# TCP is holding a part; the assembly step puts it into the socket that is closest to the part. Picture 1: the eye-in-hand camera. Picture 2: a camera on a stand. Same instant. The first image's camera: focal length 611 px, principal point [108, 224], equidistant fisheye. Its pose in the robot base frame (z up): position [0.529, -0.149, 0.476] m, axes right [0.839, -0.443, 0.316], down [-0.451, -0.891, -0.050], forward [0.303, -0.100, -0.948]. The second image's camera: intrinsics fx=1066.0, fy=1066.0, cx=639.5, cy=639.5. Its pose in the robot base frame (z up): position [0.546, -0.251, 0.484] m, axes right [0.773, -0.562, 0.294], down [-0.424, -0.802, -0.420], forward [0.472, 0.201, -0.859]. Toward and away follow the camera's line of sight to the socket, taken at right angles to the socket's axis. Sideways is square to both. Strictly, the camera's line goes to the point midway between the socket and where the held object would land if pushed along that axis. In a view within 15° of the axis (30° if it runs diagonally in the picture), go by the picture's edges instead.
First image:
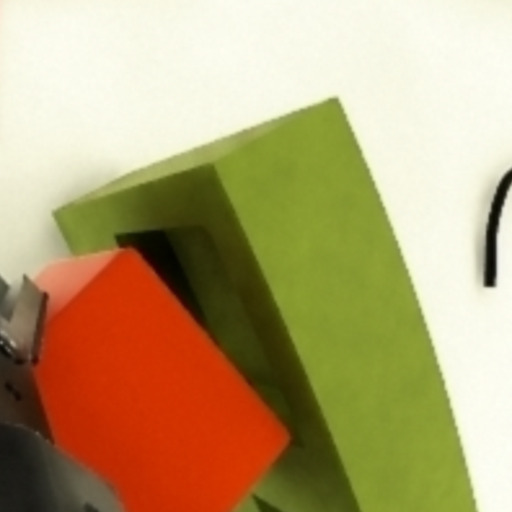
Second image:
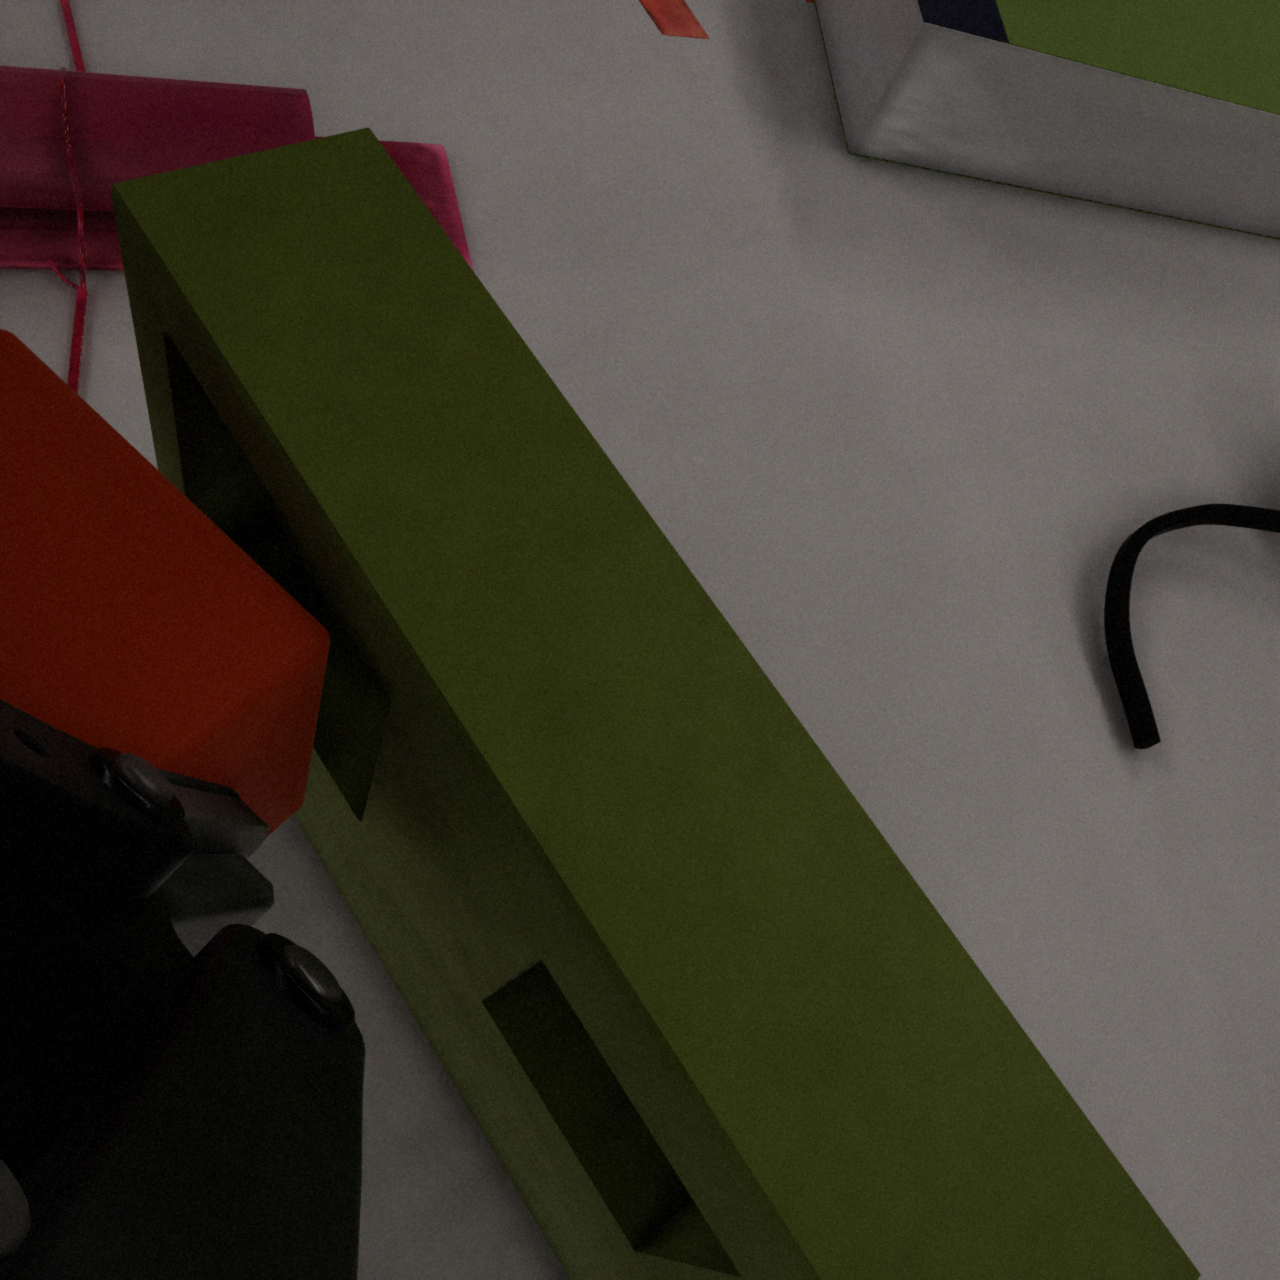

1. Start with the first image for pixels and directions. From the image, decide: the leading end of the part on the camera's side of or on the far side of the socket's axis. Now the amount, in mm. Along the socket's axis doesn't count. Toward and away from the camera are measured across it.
camera's side, 5.5 mm
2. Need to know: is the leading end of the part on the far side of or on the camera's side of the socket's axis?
camera's side
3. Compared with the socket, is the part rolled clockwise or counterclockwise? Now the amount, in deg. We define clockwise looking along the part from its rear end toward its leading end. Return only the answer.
counterclockwise, 1.5°
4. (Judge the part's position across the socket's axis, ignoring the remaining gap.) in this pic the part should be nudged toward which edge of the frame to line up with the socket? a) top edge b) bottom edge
b
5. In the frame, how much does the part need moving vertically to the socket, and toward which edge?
2.9 mm, toward the bottom edge
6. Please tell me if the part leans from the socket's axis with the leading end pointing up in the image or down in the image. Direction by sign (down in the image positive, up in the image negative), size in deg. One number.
-14.2
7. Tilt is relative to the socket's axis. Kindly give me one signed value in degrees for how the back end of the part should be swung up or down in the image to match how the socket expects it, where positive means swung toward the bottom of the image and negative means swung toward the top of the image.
-14.2°
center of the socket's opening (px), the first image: [200, 331]
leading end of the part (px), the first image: [162, 340]
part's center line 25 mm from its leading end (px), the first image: [79, 425]
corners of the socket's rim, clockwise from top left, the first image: [112, 234], [205, 223], [307, 451], [195, 400]
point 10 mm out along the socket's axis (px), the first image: [163, 355]
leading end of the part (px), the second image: [177, 593]
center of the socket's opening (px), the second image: [273, 605]
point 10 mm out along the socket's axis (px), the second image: [198, 637]
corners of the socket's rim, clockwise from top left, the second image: [161, 323], [394, 690], [361, 825], [192, 548]
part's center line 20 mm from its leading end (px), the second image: [26, 693]
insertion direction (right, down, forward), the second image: [0.77, -0.42, 0.47]
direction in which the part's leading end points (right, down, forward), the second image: [0.60, -0.58, 0.56]
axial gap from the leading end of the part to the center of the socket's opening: 10.0 mm
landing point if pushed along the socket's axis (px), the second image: [255, 561]
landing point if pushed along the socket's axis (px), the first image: [200, 316]
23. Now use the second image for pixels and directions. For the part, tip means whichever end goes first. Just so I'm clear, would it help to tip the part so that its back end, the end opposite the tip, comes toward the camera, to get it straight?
No
